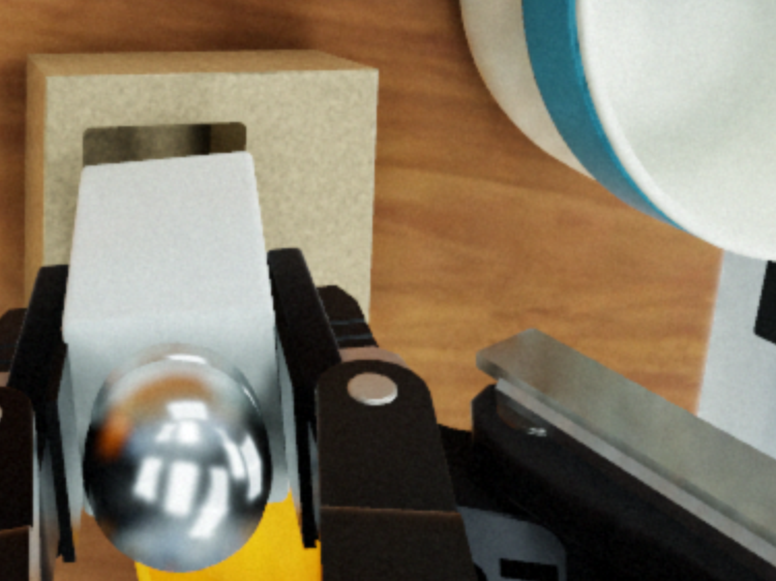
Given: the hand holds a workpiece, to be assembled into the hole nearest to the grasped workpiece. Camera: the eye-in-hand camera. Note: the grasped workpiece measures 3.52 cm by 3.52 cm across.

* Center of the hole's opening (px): (165, 207)
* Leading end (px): (174, 239)
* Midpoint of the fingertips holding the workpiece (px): (174, 317)
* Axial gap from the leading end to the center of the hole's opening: 1.2 cm
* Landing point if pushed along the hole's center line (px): (158, 219)

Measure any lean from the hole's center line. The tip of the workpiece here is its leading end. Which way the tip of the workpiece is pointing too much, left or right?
It points too much to the right.

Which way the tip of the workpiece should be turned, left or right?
It should be turned to the left.

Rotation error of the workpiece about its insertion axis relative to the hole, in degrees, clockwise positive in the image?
-7

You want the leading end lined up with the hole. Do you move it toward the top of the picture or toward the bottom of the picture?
Up

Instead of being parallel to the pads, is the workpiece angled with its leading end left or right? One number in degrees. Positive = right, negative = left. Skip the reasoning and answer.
+1

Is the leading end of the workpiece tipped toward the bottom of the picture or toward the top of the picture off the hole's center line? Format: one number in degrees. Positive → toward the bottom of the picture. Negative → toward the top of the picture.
-2
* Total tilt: 16°
